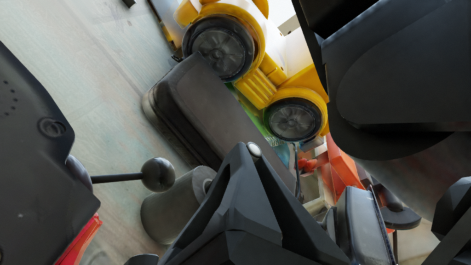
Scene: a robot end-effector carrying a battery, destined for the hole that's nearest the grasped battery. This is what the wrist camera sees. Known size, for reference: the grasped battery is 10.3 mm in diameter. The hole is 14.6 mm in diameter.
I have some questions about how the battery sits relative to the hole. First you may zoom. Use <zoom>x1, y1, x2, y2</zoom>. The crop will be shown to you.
<zoom>150, 150, 250, 250</zoom>
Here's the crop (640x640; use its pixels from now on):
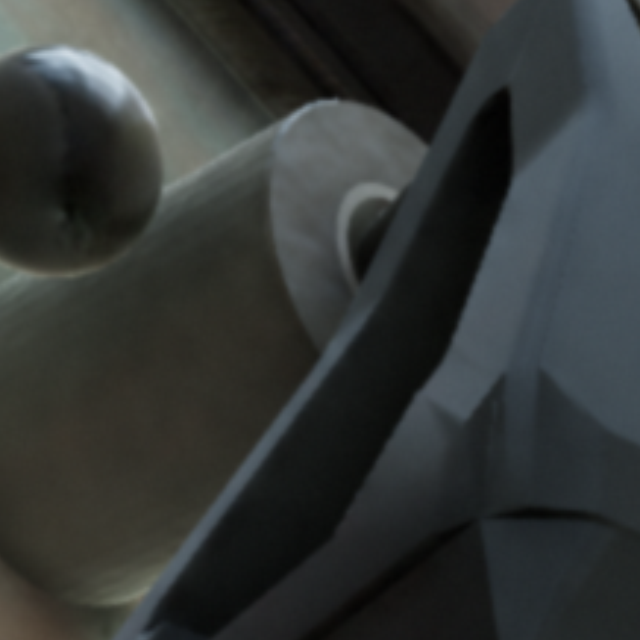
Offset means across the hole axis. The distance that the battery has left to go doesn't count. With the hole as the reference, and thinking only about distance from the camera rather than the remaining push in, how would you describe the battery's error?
Closer to the camera than the target
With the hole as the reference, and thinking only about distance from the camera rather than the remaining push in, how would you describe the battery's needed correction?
Further from the camera
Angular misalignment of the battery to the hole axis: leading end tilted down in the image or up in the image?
Down
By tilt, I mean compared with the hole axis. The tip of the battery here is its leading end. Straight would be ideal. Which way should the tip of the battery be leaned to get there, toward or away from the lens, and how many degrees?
Toward the lens, 9°
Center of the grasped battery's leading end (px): [392, 279]
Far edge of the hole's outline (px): [434, 247]
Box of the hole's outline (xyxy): [347, 197, 447, 338]
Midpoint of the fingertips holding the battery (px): [601, 24]
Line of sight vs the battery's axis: 48°
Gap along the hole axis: 1 mm
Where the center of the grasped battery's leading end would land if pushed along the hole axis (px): [383, 284]
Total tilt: 17°
